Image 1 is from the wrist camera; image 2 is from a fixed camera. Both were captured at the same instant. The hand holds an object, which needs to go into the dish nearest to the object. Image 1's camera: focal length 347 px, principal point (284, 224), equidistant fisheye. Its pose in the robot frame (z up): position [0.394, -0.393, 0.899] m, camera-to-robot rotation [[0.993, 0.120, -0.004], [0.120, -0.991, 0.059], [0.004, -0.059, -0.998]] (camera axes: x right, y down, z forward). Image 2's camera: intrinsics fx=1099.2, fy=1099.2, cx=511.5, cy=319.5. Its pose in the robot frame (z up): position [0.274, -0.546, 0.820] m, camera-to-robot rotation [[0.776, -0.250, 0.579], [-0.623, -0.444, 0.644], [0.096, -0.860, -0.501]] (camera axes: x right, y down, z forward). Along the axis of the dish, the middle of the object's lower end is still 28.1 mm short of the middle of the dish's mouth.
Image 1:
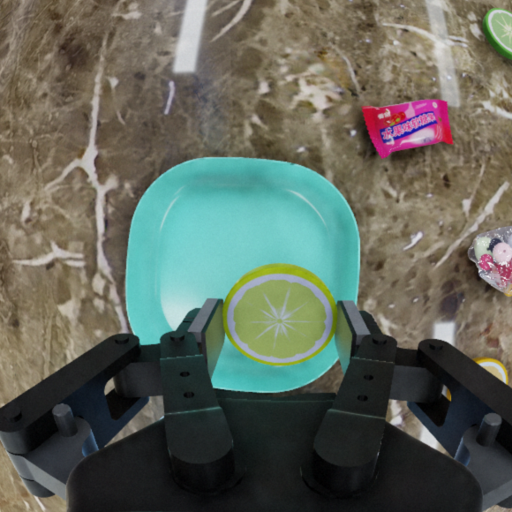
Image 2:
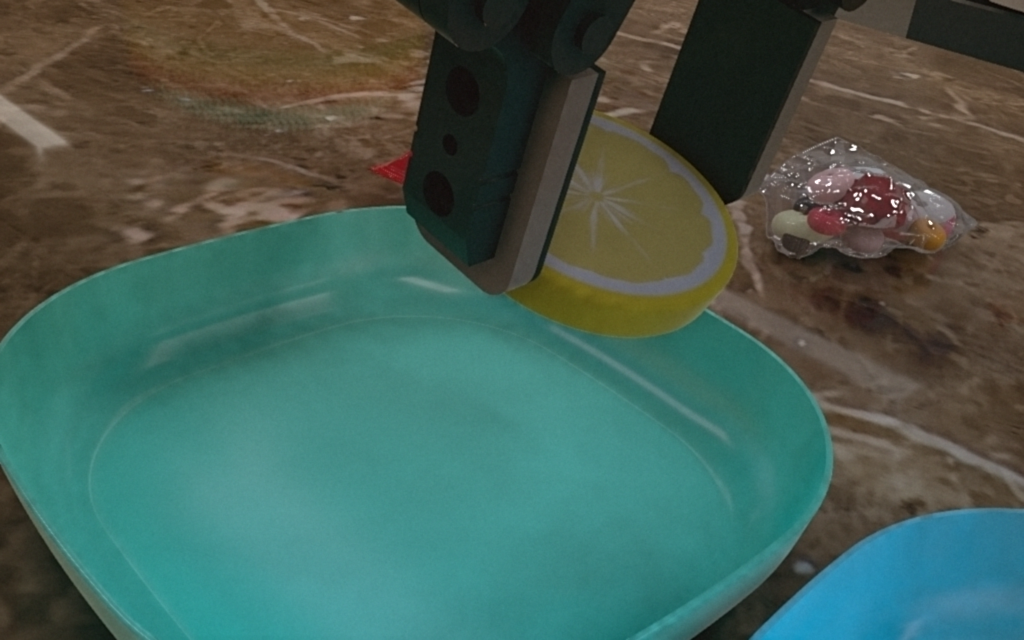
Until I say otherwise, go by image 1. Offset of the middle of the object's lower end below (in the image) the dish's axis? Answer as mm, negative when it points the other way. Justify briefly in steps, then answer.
Leading end at (280, 312), dish at (237, 278)
Gap along the axis ≈ 28.1 mm
Pushed straight in, it lands at (280, 302)
Its miss has a component of 23.7 px toward the bottom of the picture
Scale that way ≈ 1.82 px/mm
Offset = 23.7 / 1.82 = 13.0 mm
=> 13.0
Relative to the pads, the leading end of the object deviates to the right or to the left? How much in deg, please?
0°
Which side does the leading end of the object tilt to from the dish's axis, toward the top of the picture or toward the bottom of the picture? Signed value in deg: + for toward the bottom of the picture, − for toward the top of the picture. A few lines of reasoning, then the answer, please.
Leading end at (280, 312)
10 mm back along its center line: (279, 323)
If it were straight, that would be at (279, 316)
The difference has a component of 7.1 px toward the bottom of the picture
At about 2.21 px/mm, that's 7.1 / 2.21 = 3.2 mm
Its back end leans asin(3.2 / 10) = 19° that way, so its leading end points toward the top of the picture
=> -19
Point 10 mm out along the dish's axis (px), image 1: (234, 280)
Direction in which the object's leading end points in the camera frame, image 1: [0.01, -0.27, 0.96]
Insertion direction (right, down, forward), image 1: [0.00, 0.06, 1.00]
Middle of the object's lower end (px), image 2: (579, 231)
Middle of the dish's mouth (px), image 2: (418, 380)
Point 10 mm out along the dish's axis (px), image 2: (421, 331)
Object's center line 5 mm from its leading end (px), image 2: (590, 209)
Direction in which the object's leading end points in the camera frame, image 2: [-0.31, 0.68, 0.66]
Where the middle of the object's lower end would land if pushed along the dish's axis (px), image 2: (560, 368)
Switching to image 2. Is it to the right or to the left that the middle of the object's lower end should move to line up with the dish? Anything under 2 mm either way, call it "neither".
Left
